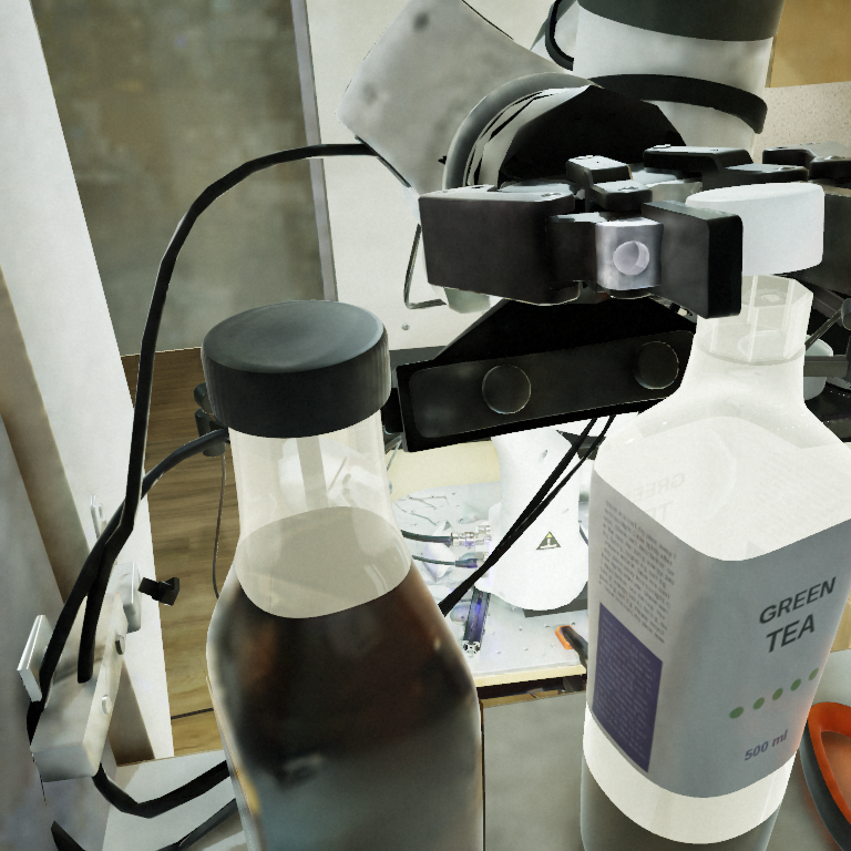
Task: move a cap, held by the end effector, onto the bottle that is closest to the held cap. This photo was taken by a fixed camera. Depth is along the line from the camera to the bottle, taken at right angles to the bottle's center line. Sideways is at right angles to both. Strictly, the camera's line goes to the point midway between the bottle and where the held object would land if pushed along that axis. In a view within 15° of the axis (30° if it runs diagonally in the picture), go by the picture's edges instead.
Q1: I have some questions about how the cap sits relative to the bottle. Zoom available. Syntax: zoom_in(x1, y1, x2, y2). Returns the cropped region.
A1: zoom_in(650, 160, 840, 350)
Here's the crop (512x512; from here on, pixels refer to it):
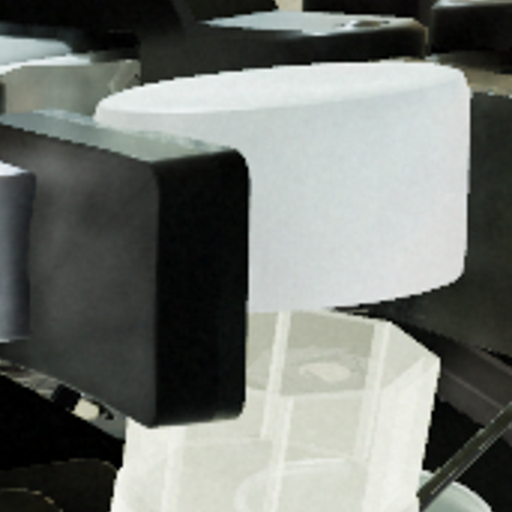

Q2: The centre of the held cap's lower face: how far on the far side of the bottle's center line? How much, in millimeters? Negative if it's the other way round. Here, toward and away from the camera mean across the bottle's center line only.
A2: 2

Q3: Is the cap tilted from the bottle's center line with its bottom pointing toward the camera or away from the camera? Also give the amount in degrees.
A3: Toward, 8°

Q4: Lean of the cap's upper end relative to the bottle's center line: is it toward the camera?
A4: No

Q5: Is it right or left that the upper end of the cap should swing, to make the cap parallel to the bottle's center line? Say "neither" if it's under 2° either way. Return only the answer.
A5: Right
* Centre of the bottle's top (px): (286, 349)
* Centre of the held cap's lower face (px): (275, 279)
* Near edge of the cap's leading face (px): (265, 313)
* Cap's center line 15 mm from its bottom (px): (275, 106)
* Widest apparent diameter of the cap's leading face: 368 px
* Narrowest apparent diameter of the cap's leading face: 61 px
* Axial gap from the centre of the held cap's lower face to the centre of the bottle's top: 6 mm
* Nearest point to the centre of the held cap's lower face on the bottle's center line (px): (295, 289)
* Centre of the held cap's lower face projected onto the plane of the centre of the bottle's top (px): (266, 339)
